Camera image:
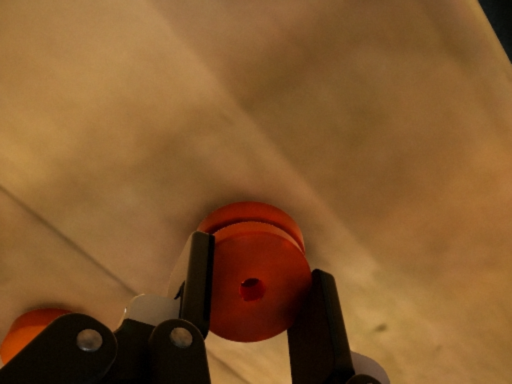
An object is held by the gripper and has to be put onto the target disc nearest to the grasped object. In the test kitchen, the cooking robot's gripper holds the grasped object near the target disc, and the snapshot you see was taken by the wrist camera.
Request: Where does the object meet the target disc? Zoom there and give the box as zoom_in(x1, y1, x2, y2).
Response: zoom_in(120, 130, 340, 350)
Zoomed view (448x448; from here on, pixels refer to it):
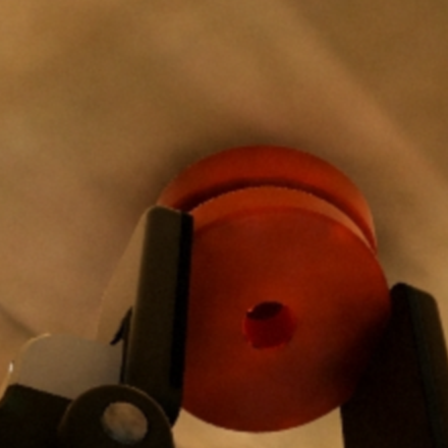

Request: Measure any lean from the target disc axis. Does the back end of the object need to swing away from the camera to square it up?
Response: Yes

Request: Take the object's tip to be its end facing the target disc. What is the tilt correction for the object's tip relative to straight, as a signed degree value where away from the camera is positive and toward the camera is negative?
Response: -15°

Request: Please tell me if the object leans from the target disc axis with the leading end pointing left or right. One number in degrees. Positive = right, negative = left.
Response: -8

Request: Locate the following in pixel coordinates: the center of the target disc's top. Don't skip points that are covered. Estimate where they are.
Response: (261, 271)

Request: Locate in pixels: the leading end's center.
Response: (260, 297)

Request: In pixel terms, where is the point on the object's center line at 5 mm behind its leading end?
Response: (265, 312)

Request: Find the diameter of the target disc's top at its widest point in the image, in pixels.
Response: 233

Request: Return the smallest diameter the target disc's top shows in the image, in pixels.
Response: 178

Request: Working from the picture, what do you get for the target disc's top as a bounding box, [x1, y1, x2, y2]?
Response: [145, 176, 378, 354]

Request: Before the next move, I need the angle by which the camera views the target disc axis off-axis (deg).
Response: 41

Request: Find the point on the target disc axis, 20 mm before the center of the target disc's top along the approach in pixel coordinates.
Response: (262, 362)

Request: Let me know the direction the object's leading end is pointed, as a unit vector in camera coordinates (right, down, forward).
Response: [-0.15, -0.30, 0.94]

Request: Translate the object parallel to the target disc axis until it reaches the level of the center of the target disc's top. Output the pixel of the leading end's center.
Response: (260, 270)
